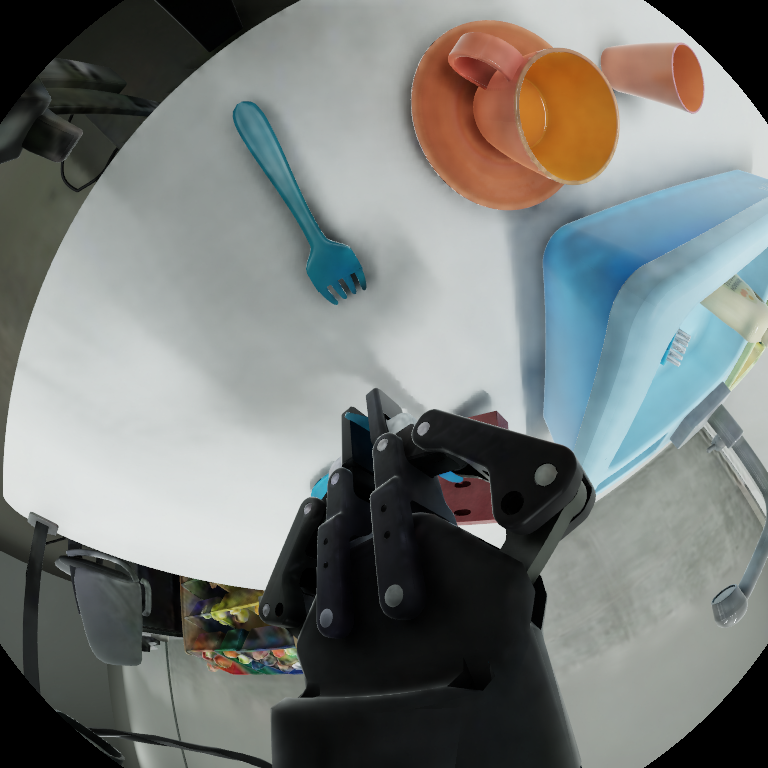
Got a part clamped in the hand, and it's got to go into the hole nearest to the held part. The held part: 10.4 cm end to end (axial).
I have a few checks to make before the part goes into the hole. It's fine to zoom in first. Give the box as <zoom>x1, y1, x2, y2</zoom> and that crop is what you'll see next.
<zoom>420, 420, 520, 520</zoom>
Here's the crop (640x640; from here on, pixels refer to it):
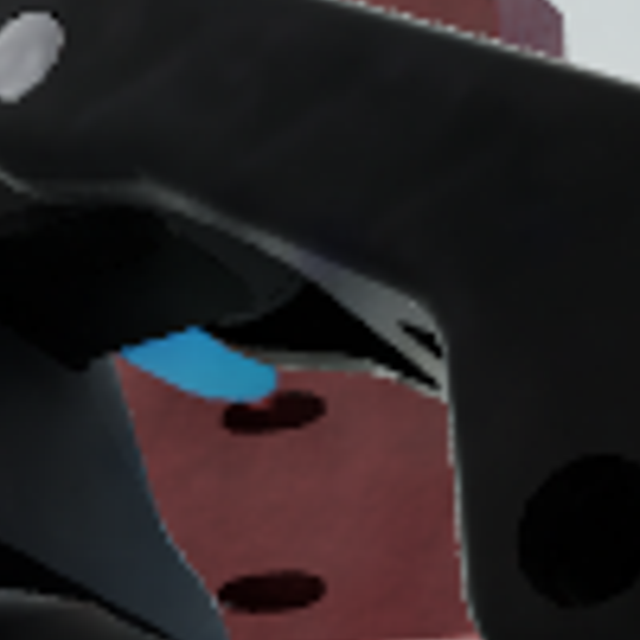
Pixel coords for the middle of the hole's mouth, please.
[272, 412]
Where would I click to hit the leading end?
[254, 391]
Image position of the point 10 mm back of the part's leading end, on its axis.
[210, 364]
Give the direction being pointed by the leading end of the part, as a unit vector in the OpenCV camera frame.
[0.63, 0.51, 0.59]
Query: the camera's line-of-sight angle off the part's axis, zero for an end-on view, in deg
33
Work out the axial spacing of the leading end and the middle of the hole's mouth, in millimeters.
9.8
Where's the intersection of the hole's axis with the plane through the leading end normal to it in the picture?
[232, 396]
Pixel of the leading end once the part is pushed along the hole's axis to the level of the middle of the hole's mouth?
[293, 408]
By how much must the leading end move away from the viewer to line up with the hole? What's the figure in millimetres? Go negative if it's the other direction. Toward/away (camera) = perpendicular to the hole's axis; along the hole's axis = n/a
2.2
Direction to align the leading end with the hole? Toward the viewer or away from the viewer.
Away
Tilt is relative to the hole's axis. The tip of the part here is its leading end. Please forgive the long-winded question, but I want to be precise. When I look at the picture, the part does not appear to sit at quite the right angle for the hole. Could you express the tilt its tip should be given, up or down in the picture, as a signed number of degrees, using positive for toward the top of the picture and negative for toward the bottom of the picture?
+5°
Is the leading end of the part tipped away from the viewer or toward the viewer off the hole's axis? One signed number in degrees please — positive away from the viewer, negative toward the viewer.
-3
